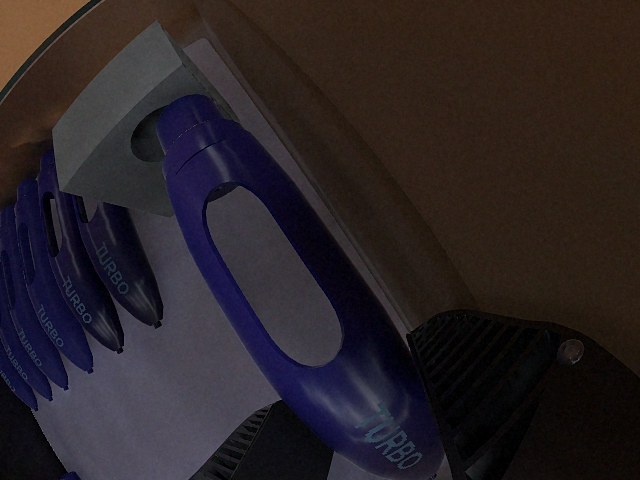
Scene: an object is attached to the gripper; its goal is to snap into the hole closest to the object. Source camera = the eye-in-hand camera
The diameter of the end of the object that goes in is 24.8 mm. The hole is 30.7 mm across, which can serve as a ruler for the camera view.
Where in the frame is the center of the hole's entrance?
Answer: (167, 134)
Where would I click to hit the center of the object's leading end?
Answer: (185, 118)
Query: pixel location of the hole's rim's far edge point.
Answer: (178, 154)
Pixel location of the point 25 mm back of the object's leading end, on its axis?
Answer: (211, 165)
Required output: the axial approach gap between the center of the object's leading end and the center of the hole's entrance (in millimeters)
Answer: 3 mm
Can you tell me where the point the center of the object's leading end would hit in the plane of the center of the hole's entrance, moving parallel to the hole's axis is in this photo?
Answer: (183, 114)
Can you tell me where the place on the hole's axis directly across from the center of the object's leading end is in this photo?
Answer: (169, 139)
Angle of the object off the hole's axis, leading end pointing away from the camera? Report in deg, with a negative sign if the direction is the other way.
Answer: 1
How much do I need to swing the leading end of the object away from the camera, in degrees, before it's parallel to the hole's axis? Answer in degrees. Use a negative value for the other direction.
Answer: -1
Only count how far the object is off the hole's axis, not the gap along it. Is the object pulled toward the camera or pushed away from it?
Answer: pulled
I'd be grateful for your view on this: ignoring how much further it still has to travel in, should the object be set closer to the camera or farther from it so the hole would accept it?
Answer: farther
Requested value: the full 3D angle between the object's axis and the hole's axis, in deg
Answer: 1 degree
